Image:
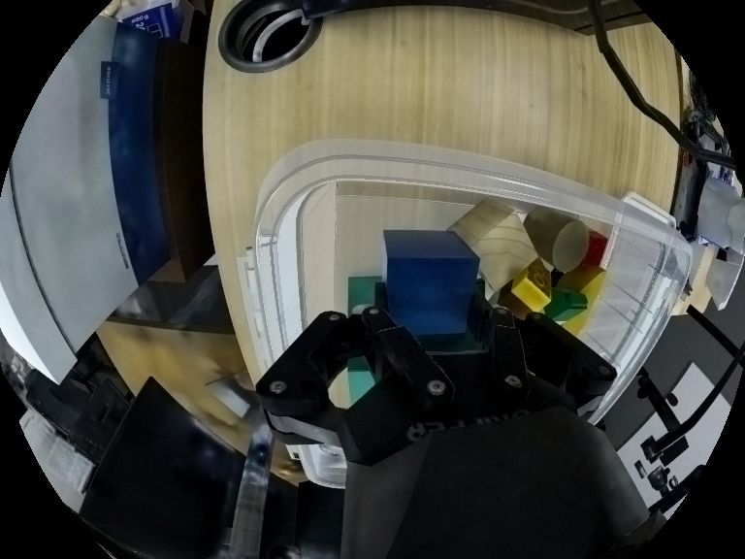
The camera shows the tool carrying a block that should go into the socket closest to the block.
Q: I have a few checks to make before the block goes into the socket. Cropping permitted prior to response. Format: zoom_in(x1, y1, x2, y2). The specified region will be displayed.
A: zoom_in(350, 190, 530, 370)
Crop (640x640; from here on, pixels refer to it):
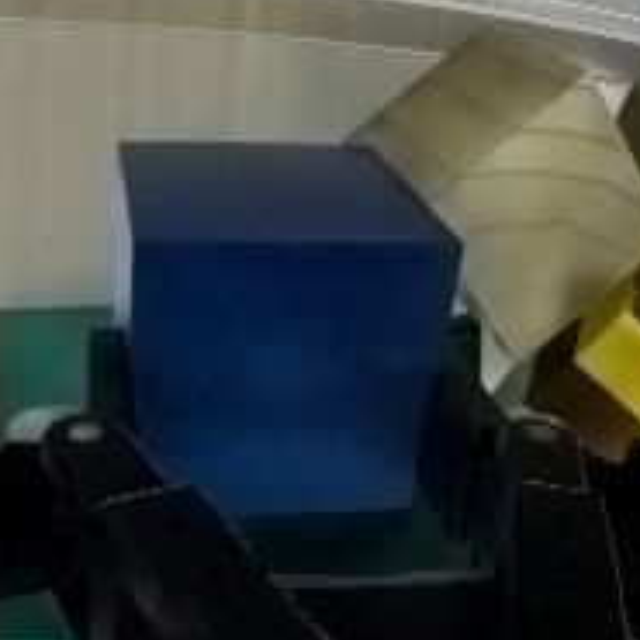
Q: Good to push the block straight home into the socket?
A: Not yet. Roll the block 4° anticlockwise, as seen from its rear end. Then guide it straight in.
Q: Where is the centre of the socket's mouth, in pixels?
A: (245, 458)
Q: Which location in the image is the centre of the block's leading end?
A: (248, 433)
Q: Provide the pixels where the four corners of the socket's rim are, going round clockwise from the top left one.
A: (102, 396), (331, 384), (411, 528), (129, 552)
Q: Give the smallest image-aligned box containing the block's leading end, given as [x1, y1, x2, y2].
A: [113, 367, 409, 518]
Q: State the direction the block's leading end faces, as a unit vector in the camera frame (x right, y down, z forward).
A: [0.00, 0.89, 0.46]
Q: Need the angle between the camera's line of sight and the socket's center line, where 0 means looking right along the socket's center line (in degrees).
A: 55°
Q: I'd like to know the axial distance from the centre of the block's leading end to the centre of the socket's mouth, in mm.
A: 6.3 mm
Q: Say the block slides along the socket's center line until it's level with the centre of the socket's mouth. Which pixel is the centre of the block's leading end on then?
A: (245, 459)
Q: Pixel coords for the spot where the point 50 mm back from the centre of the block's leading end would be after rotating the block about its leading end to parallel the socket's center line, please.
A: (271, 194)
